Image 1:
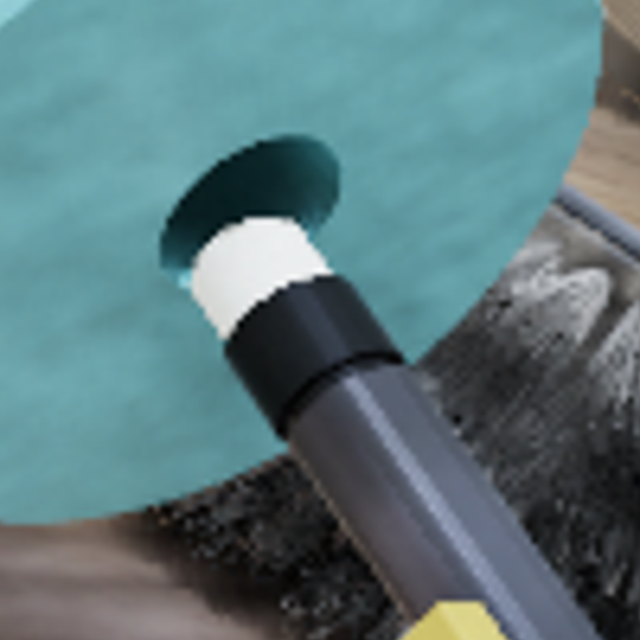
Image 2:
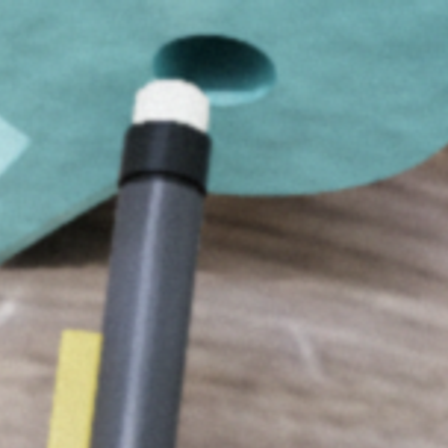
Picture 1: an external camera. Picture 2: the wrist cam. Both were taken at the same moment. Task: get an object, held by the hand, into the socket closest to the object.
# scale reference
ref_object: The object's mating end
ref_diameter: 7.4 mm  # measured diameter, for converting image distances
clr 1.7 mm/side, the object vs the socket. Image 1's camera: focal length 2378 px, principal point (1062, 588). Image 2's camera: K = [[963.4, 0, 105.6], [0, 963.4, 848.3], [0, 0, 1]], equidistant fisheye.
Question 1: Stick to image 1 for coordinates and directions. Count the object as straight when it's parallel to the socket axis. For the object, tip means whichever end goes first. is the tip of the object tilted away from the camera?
no
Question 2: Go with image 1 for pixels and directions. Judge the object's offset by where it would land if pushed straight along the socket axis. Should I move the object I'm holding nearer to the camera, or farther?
I should move it farther.
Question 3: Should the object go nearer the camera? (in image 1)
No
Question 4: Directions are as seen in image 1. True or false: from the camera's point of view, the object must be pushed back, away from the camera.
True
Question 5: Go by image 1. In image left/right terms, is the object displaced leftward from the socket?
Yes
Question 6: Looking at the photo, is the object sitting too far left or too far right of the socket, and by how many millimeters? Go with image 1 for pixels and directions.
Too far left, 1.7 mm
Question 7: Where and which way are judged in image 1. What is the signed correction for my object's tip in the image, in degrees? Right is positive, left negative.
-5°
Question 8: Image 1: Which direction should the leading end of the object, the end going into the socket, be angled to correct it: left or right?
left
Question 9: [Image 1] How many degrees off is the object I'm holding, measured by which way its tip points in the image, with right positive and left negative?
5°
